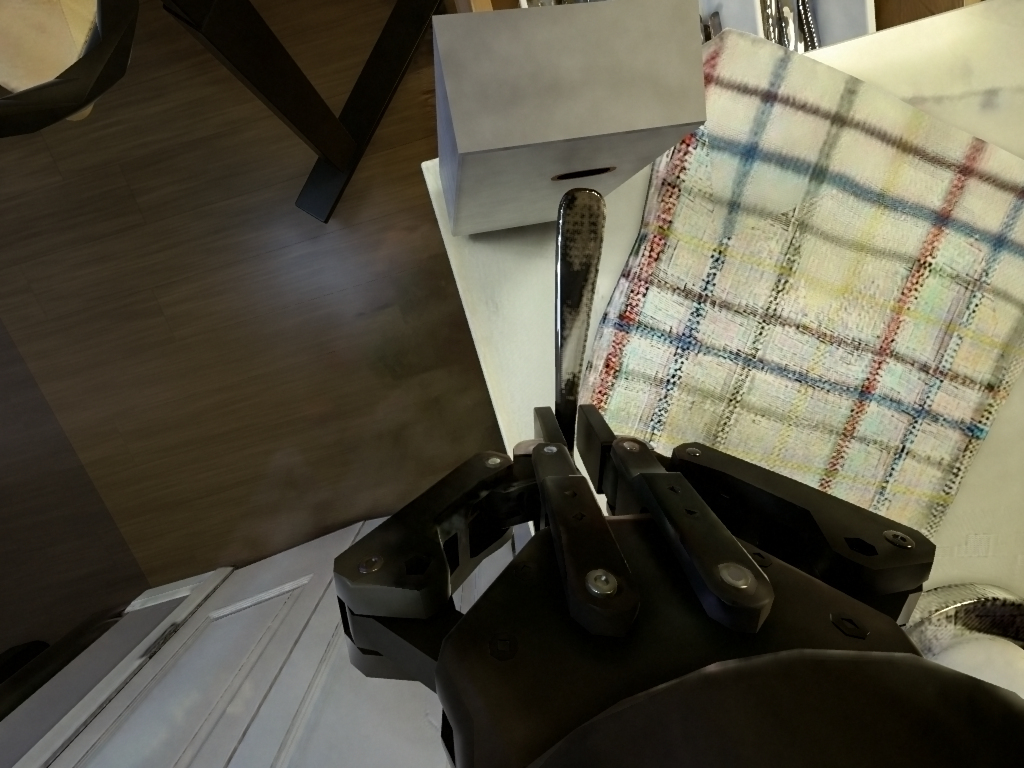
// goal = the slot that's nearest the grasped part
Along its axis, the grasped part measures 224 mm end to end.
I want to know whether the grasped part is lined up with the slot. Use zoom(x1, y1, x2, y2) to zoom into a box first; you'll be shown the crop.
zoom(440, 130, 680, 370)
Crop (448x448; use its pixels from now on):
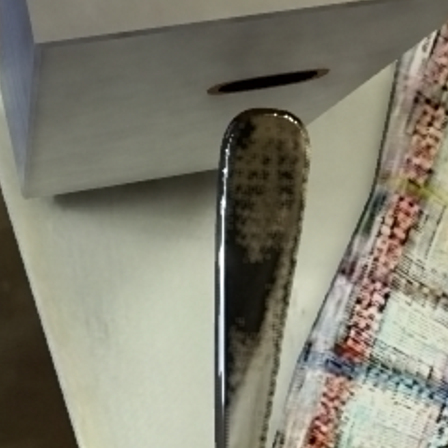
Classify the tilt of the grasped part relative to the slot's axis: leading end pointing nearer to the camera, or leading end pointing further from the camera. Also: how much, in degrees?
0°
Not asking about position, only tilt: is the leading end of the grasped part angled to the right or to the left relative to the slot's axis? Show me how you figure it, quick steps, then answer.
Leading end at (269, 108)
50 mm back along its center line: (248, 358)
If it were straight, that would be at (302, 355)
The difference has a component of 54.4 px to the left
At about 4.71 px/mm, that's 54.4 / 4.71 = 11.5 mm
Its tail end leans asin(11.5 / 50) = 13° that way, so its leading end points to the right
=> Right
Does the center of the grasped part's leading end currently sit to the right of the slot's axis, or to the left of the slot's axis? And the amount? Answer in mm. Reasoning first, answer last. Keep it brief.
Leading end at (269, 108), slot at (267, 82)
Gap along the axis ≈ 5.3 mm
Pushed straight in, it lands at (266, 79)
Its miss has a component of 1.4 px to the left
Scale that way ≈ 5.18 px/mm
Offset = 1.4 / 5.18 = 0.3 mm
=> Left, 0.3 mm
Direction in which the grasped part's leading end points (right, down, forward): [0.05, -0.96, -0.26]
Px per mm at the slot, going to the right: 5.2
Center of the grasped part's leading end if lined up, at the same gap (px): (271, 109)
